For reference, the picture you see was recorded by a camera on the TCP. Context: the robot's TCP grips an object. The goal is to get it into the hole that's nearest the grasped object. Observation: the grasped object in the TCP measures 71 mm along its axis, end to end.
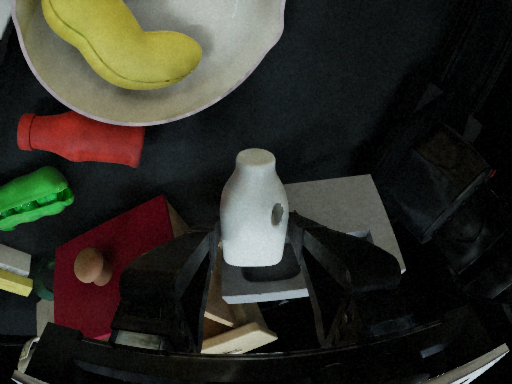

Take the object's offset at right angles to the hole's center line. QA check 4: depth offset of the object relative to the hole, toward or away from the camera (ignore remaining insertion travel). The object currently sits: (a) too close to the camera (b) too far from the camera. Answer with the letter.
b

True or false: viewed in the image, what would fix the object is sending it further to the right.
True

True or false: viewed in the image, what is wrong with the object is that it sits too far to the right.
False

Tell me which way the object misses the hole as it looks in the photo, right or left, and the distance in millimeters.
Left, 10.4 millimeters

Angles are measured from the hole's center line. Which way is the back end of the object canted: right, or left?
It's canted right.

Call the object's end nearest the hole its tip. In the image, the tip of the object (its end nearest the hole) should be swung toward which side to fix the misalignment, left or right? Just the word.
right

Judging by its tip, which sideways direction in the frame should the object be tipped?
Right

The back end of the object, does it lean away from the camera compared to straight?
Yes

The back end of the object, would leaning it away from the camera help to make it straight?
No
